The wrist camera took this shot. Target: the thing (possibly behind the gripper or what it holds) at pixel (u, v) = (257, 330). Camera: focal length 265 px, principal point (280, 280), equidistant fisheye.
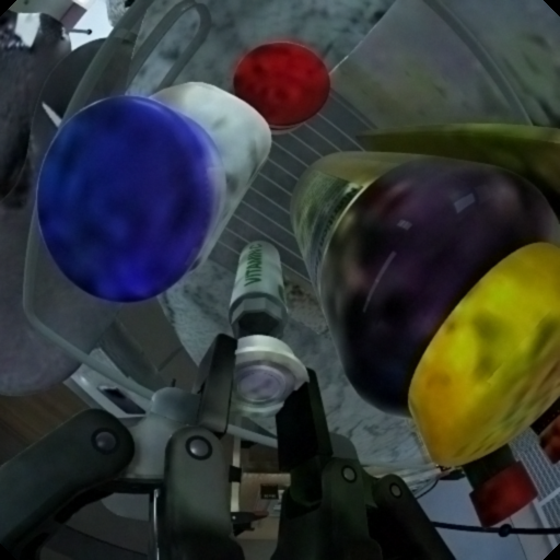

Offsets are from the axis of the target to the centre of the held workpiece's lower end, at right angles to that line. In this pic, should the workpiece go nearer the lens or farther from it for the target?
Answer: Nearer
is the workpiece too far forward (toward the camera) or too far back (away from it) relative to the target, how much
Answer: too far back, 2 mm
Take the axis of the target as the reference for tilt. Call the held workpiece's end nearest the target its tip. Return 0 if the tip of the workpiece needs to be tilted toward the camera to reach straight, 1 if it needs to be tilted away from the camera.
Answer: 0
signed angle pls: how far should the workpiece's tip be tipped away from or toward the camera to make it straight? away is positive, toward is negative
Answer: -4°
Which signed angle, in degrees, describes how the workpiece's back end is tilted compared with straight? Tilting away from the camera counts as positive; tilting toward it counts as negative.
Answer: -4°
